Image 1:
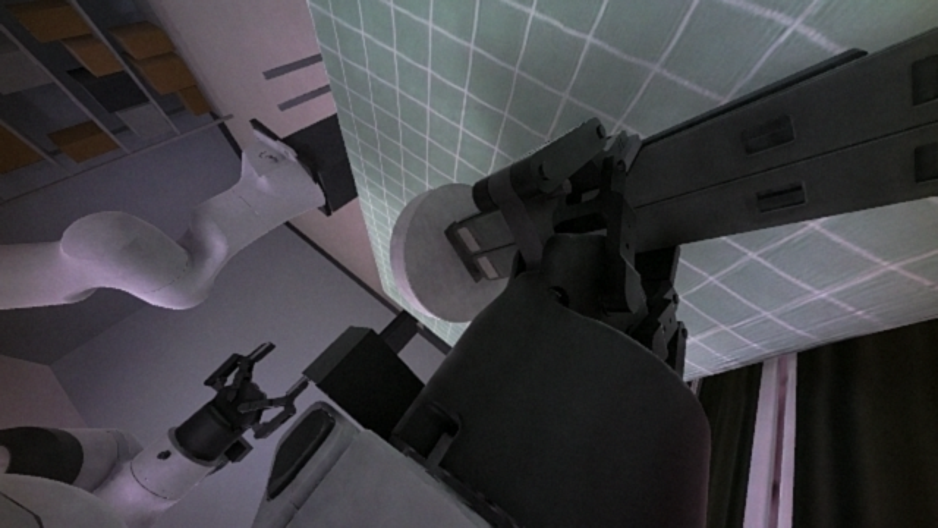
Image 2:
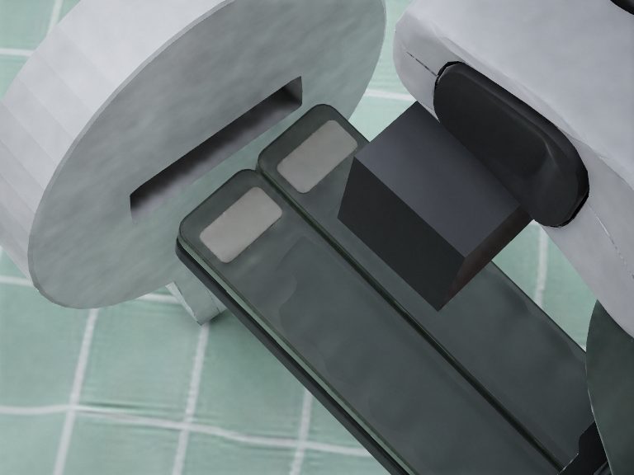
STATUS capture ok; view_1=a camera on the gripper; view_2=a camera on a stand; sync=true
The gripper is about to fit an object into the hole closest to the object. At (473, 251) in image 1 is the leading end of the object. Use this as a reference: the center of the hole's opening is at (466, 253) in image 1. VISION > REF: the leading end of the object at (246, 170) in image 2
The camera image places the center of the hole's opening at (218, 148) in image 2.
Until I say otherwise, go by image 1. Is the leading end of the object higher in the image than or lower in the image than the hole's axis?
Higher
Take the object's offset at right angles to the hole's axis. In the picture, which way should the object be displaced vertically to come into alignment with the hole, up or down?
Down
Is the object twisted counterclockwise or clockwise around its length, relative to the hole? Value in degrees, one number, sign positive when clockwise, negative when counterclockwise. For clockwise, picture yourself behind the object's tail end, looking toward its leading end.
1
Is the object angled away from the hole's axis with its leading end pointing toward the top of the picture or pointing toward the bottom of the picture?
Down
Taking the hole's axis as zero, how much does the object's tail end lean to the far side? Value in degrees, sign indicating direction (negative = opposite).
5
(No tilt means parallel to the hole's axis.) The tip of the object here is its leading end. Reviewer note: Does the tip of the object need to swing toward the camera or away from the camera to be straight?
The tip needs to swing 5° away from the camera.
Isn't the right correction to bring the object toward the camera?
No
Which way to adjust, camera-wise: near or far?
Far.
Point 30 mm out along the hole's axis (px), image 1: (488, 252)
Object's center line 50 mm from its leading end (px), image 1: (517, 238)
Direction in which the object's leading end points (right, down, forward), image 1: [-0.69, 0.18, 0.70]
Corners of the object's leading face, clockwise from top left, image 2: (174, 224), (320, 98), (312, 120), (170, 243)
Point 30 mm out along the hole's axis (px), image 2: (286, 219)
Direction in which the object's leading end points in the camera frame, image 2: [-0.70, -0.70, 0.13]
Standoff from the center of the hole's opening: 10.5 mm
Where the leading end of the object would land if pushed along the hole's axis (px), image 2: (223, 145)
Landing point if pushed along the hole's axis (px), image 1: (465, 251)
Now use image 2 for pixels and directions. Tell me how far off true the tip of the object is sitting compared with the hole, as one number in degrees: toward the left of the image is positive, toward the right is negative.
2°
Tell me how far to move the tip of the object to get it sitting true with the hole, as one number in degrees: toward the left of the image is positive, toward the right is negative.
-2°
